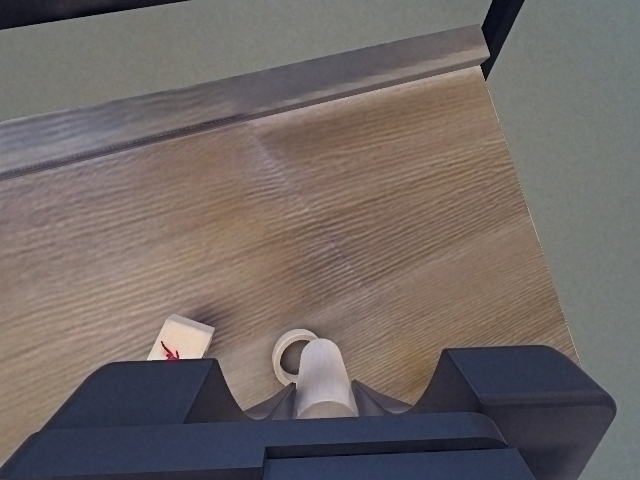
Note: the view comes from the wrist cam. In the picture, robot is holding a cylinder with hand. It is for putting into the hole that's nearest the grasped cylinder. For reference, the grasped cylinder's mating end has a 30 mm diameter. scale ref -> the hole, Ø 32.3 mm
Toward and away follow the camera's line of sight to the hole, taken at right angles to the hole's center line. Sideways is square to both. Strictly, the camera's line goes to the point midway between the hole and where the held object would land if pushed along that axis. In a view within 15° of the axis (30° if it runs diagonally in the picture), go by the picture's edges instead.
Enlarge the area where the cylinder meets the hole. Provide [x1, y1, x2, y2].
[240, 280, 440, 480]
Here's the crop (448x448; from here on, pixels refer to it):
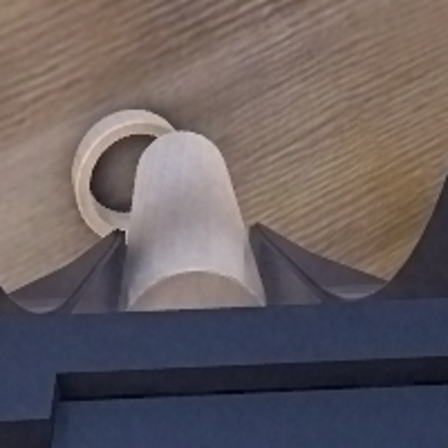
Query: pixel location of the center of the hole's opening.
[137, 182]
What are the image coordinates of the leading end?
[181, 178]
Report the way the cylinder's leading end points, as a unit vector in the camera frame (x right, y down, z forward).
[-0.02, 0.08, 1.00]
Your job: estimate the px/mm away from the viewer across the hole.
2.8
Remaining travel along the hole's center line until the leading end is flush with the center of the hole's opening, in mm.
16.5 mm
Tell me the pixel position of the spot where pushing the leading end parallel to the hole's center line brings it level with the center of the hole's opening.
[169, 160]
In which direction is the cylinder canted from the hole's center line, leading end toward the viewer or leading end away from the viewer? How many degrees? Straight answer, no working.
away, 9°
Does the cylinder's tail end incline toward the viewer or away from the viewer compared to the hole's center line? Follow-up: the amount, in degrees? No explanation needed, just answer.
toward, 9°
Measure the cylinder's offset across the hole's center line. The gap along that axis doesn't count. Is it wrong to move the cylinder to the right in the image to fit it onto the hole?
Yes
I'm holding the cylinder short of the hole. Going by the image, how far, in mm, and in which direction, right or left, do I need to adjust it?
13.2 mm, left
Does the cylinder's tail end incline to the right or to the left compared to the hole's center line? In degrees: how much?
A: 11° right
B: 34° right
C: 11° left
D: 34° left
C
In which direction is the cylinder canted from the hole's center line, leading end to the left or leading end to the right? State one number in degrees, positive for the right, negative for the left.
11
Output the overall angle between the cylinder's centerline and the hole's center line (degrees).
14°
